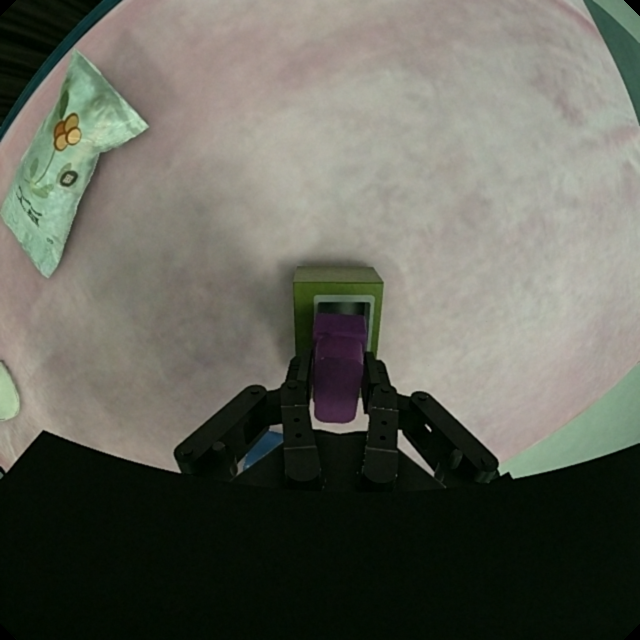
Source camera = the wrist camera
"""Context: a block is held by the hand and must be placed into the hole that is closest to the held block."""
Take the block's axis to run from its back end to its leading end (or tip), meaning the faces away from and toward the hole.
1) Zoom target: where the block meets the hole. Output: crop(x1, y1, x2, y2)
crop(230, 260, 410, 440)
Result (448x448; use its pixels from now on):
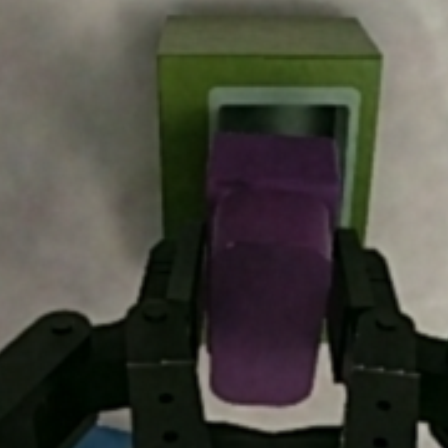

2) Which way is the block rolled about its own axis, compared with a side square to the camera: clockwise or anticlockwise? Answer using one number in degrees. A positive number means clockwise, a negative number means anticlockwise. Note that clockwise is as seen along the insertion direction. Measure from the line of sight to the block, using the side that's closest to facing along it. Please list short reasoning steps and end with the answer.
Across its leading end, its midline runs from (210, 228) to (324, 234)
Square to the camera, that would run from (210, 230) to (324, 232)
So it's rolled about 3° clockwise
So: 3

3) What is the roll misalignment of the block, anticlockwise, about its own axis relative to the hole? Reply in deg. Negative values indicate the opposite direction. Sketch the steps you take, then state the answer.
Across its leading end, its midline runs from (210, 228) to (324, 234)
Matched to the hole, that would run from (210, 229) to (324, 233)
So it's rolled about 1° clockwise
So: -1

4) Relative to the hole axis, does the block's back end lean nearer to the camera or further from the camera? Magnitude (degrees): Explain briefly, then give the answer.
If it were straight, the block would be seen about 31° from end-on
It's seen about 41° from end-on
Its back end leans 41 - 31 = 10° further from the camera, so its leading end points nearer to the camera
So: further, 10 degrees

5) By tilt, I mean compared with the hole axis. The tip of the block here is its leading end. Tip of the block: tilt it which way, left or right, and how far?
5° to the left

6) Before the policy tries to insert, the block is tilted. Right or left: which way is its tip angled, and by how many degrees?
Right, 5 degrees
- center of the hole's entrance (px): (280, 215)
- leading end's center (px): (267, 231)
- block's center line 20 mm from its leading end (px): (266, 283)
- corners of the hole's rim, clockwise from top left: (217, 103), (350, 104), (332, 310), (217, 311)
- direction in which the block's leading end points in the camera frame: [0.05, -0.56, 0.82]
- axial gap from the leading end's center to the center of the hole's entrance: 7.7 mm
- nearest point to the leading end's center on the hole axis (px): (282, 229)
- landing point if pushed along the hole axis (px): (265, 217)
